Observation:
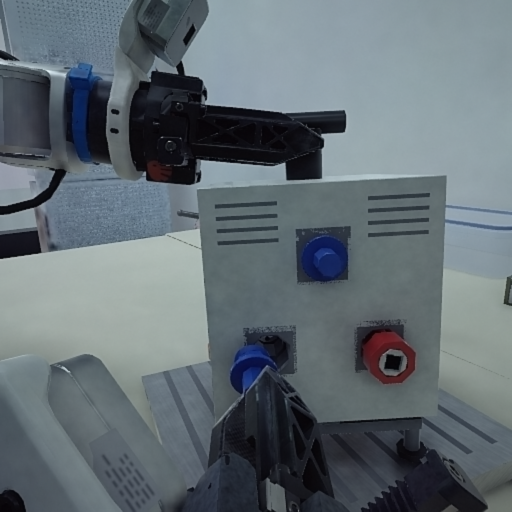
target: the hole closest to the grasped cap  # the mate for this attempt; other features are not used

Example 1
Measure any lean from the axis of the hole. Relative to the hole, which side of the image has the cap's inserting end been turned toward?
Left
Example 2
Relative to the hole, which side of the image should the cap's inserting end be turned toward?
Right
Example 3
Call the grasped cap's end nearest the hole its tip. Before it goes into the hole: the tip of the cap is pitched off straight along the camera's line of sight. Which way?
Toward the lens
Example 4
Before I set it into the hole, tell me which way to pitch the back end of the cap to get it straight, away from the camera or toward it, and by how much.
Toward the camera by 10°
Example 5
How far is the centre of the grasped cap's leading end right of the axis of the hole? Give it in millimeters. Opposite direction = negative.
-10
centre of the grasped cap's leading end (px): (251, 357)
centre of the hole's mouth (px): (270, 353)
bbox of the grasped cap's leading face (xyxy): [235, 343, 268, 371]
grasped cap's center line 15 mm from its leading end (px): (254, 376)
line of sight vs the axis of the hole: 25°
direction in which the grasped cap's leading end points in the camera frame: [-0.08, -0.36, 0.93]
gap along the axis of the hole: 5 mm
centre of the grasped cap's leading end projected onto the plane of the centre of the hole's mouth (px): (251, 353)
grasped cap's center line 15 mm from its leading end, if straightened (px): (252, 371)
